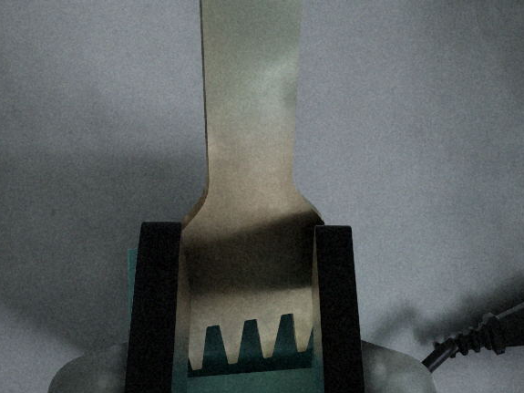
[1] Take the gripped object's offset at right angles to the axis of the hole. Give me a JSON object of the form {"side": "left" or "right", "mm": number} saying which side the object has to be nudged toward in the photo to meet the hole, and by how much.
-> {"side": "left", "mm": 2}
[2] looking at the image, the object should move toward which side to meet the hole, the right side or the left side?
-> the left side
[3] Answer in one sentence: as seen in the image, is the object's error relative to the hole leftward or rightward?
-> Its error is rightward.
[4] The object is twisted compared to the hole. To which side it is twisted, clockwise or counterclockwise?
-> Counterclockwise
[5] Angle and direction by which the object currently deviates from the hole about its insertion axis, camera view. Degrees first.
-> 7° counterclockwise
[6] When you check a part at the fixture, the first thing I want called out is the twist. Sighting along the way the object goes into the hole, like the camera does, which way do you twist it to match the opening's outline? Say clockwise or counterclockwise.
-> clockwise
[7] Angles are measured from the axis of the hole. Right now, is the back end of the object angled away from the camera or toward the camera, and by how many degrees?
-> Toward the camera, 2 degrees
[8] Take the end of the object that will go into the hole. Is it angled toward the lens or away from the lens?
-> Away from the lens
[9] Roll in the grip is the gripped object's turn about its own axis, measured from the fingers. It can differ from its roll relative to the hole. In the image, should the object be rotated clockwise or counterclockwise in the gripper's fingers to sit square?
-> clockwise
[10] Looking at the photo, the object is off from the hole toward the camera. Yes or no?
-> No
